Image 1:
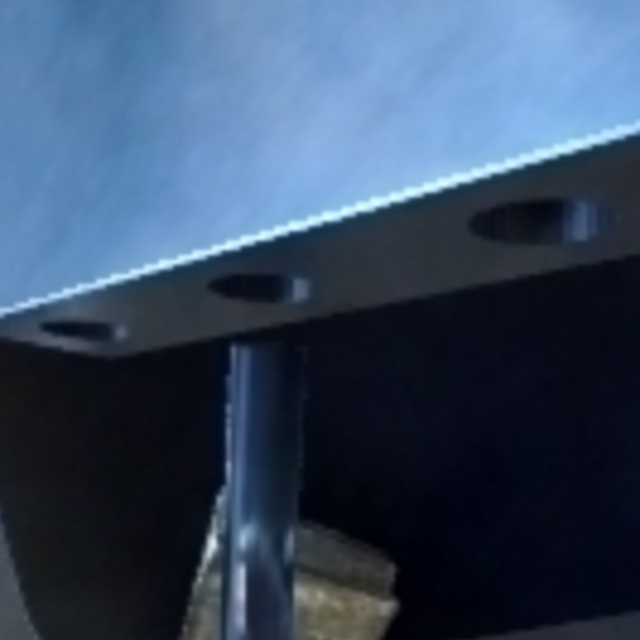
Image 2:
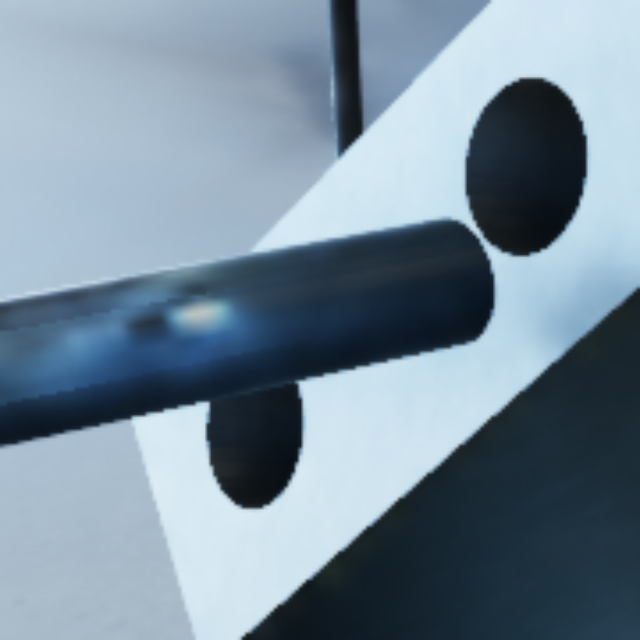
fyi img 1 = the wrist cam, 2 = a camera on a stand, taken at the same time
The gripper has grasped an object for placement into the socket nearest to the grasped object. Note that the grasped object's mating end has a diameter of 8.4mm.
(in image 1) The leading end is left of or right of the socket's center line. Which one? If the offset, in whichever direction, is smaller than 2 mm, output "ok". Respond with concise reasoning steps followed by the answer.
Leading end at [269, 344], socket at [263, 288]
Gap along the axis ≈ 4.4 mm
Pushed straight in, it lands at [270, 306]
Its miss has a component of 7.3 px right
Scale that way ≈ 9.19 px/mm
Offset = 7.3 / 9.19 = 0.8 mm
Answer: ok

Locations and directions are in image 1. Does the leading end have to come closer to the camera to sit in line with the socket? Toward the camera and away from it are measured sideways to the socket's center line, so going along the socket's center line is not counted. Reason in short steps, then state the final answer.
Image 1: leading end at [269, 344], socket at [263, 288]
Image 2: leading end at [458, 280], socket at [524, 166]
Let g be the gap along the axis, d the offset away from image 1's camera, and s the offset to the right in image 1
s ≈ 0.8 mm
In image 1 it looks 6.2 mm out along the axis: 0.97 g + 0.25 d = 6.2
In image 2 it looks 8.0 mm across the axis (down is positive): 0.99 d + 0.13 s = 8.0
Solving: g = 4.3 mm, d = 8.0 mm
Answer: yes

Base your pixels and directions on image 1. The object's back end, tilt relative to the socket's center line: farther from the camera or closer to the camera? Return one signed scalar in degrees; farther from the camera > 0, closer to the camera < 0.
14
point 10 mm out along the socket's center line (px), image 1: [260, 382]
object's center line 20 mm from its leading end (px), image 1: [260, 519]
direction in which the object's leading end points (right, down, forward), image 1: [0.05, -0.99, -0.14]
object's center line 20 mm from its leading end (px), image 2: [202, 331]
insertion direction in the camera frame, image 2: [0.78, 0.14, 0.61]
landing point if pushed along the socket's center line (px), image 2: [506, 284]

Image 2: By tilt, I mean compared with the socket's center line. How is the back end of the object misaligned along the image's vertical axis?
Tilted down
